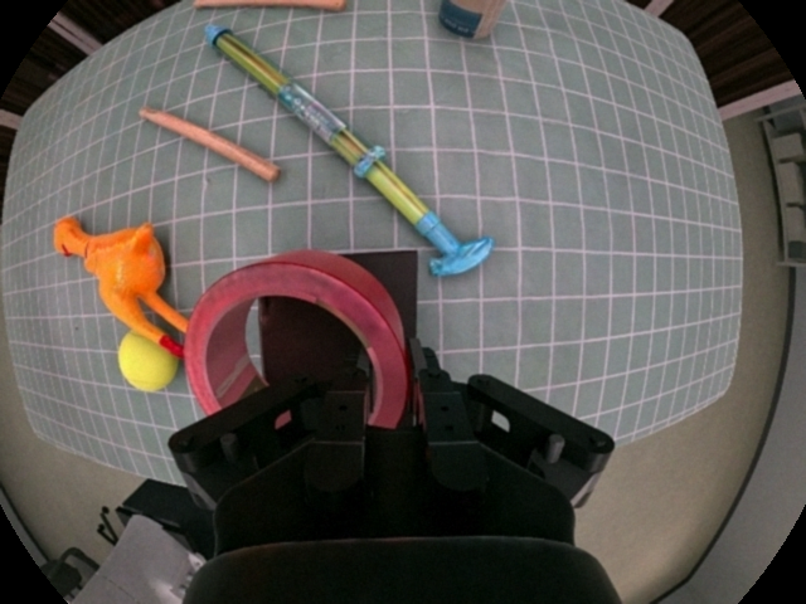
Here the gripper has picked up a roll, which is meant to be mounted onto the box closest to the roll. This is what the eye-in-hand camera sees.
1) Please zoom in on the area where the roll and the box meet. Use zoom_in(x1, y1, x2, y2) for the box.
zoom_in(150, 180, 510, 540)
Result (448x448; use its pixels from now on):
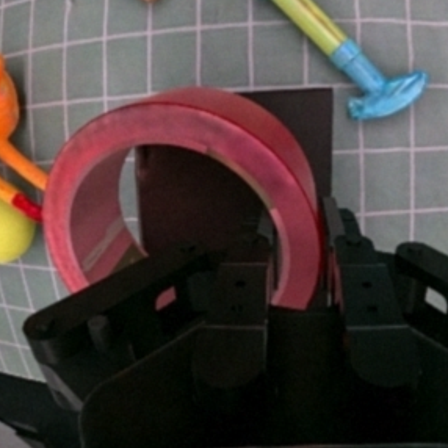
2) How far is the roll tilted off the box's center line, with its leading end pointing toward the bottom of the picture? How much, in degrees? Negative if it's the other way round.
-10
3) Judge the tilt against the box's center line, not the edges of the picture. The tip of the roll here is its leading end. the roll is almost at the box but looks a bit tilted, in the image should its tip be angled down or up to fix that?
its tip should be angled down.
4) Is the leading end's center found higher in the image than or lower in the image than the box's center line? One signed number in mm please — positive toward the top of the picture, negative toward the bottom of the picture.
6.2
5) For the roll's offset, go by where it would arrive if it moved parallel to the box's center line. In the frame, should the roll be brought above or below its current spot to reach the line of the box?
Below
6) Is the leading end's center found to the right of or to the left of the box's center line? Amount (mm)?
Left, 11.6 mm
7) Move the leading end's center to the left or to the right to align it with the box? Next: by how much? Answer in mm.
Right, 11.6 mm
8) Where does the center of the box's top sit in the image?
(229, 211)
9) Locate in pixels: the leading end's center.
(199, 205)
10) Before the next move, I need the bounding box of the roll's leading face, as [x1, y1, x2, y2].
[95, 86, 315, 299]
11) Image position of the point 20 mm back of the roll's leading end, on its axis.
(188, 225)
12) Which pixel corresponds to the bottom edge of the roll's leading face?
(211, 299)
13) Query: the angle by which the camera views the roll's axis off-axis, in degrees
28°
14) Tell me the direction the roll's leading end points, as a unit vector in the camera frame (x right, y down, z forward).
[-0.06, -0.28, 0.96]
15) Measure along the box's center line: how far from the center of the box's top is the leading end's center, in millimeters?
Hard to tell at this size: roughly 0 to 20 mm. A closer look would settle it.
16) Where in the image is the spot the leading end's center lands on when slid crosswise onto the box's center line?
(224, 218)
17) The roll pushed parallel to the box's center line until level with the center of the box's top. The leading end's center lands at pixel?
(205, 198)
